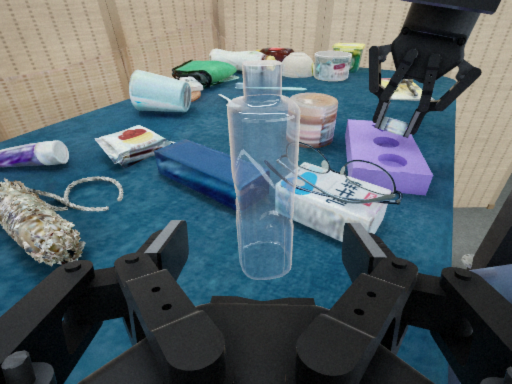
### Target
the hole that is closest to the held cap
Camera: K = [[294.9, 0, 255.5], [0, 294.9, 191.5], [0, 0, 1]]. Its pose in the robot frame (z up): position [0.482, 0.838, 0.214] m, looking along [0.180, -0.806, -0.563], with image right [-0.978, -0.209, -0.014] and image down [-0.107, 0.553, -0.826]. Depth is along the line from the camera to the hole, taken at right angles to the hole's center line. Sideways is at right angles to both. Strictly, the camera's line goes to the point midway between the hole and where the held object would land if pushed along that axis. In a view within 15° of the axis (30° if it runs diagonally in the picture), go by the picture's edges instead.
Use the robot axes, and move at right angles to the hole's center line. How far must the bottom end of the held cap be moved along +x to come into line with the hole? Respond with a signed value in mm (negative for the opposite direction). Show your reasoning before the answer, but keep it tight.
Move right ≈ -3.2 mm, along [-0.97, 0.23, 0.00]
Move farther from the camera ≈ -2.7 mm, along [-0.23, -0.97, 0.00]
x: -3.2 × -0.97 + -2.7 × -0.23 = 3.7 mm
Answer: 3.7
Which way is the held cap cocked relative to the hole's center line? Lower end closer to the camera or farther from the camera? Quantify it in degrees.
Closer, 21 deg
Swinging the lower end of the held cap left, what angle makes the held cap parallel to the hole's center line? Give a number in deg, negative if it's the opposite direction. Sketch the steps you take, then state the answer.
Lower end at (390, 132)
10 mm back along its center line: (393, 125)
If it were straight, that would be at (392, 125)
The difference has a component of 1.2 px right
At about 0.76 px/mm, that's 1.2 / 0.76 = 1.6 mm
Its upper end leans asin(1.6 / 10) = 9° that way, so its lower end points left
Answer: -9
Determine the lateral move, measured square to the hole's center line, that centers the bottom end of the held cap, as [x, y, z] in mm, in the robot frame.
[3.7, 1.9, 0.0]
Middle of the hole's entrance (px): (386, 142)
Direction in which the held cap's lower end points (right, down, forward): [-0.28, 0.91, 0.31]
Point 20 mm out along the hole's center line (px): (389, 129)
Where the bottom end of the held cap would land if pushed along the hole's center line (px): (388, 141)
